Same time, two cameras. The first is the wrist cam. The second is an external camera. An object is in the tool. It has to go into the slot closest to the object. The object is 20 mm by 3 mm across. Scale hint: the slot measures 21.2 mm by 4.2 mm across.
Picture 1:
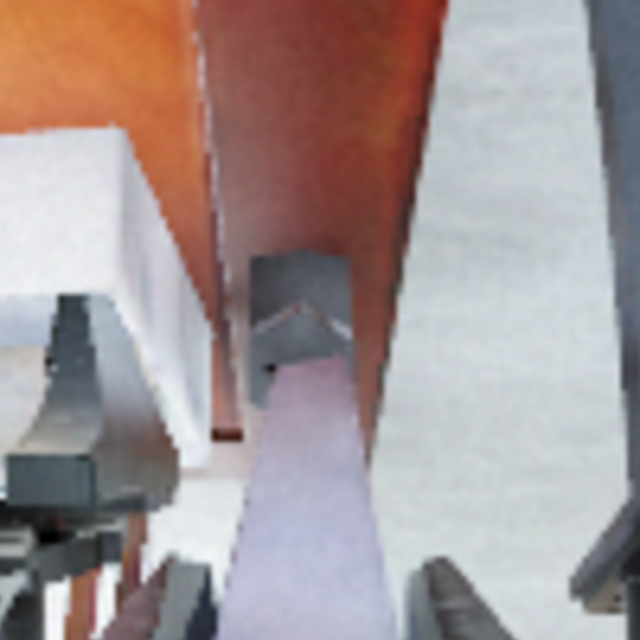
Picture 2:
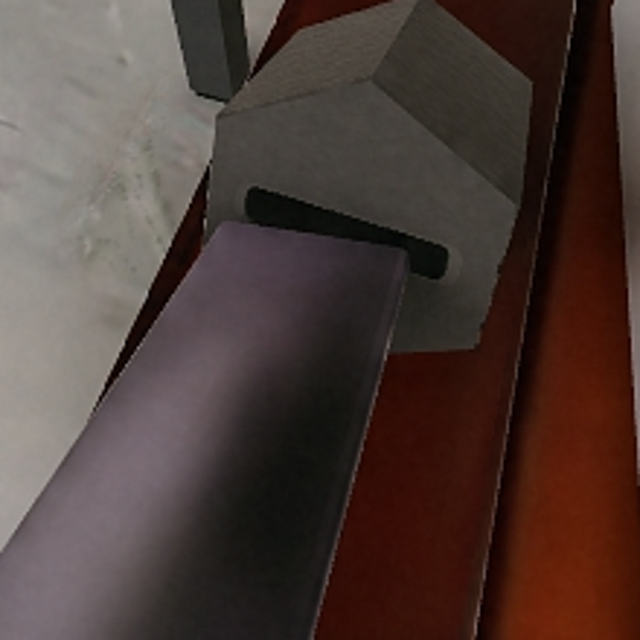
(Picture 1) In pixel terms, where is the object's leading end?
[310, 366]
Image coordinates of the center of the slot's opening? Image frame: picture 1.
[300, 372]
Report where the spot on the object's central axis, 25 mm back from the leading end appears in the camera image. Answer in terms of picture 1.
[310, 376]
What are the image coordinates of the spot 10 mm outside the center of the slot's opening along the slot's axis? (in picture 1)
[301, 377]
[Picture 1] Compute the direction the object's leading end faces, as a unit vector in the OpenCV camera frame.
[0.04, -0.21, 0.98]
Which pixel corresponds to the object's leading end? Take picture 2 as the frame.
[310, 245]
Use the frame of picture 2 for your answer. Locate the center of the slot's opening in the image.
[341, 231]
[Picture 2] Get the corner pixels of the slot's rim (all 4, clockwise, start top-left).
[247, 183], [452, 248], [443, 283], [243, 216]
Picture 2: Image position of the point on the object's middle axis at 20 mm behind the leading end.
[245, 383]
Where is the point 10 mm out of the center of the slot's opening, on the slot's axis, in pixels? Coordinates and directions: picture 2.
[314, 288]
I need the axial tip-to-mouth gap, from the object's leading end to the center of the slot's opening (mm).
1
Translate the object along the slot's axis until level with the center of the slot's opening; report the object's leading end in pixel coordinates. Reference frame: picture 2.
[314, 238]
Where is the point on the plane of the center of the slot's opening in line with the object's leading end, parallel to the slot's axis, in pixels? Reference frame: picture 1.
[310, 365]
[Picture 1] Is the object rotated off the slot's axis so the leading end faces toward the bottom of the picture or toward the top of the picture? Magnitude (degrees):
1° down
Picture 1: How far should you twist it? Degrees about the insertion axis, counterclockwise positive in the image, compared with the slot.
-11
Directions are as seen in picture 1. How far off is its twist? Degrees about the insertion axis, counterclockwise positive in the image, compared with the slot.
+11
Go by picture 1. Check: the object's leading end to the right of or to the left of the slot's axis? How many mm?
3 mm right
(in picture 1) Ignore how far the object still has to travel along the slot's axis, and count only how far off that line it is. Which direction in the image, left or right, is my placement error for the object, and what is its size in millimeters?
Right, 3 mm
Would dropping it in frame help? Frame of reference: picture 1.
Yes
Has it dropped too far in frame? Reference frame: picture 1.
No
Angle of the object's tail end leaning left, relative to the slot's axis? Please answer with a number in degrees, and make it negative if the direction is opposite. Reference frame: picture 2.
-1
